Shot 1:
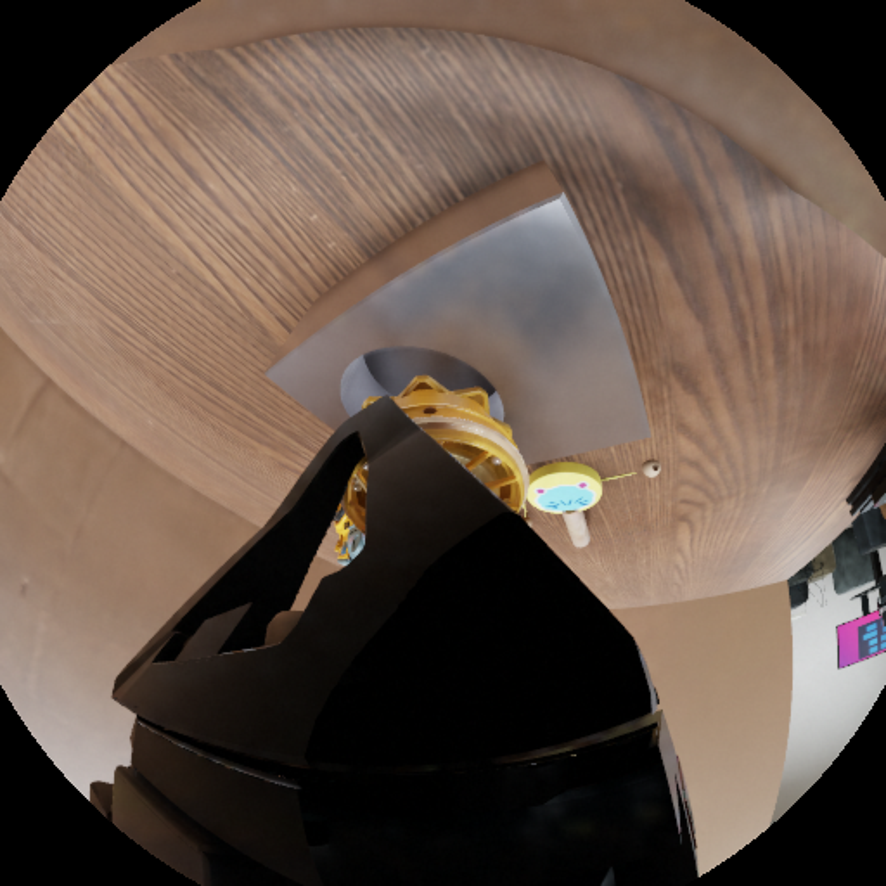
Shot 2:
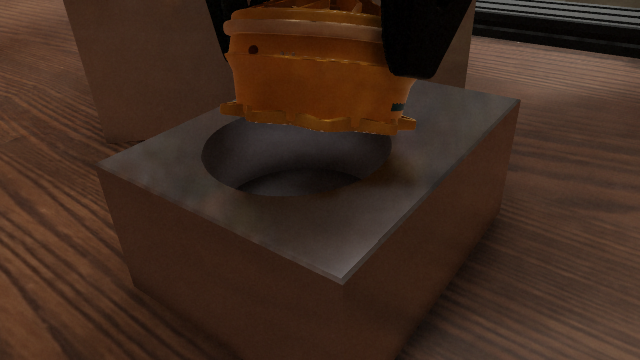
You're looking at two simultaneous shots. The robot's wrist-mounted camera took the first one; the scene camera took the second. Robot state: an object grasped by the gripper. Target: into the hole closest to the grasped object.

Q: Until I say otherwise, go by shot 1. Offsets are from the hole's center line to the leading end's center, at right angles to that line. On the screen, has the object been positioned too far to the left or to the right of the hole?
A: It has been positioned too far to the right.
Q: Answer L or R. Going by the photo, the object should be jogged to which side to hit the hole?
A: L
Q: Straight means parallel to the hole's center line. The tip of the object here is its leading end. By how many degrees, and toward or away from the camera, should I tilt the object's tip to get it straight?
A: 16.8 degrees, toward the camera.
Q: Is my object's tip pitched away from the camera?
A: Yes.
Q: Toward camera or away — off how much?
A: 4.4 mm away from the camera.
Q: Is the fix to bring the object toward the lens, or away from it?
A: Toward the lens, 4.4 mm.
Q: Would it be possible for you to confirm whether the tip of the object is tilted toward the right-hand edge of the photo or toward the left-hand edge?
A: It is tilted toward the left-hand edge.
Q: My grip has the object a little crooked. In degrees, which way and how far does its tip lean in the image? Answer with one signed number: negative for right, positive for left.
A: 9.3°
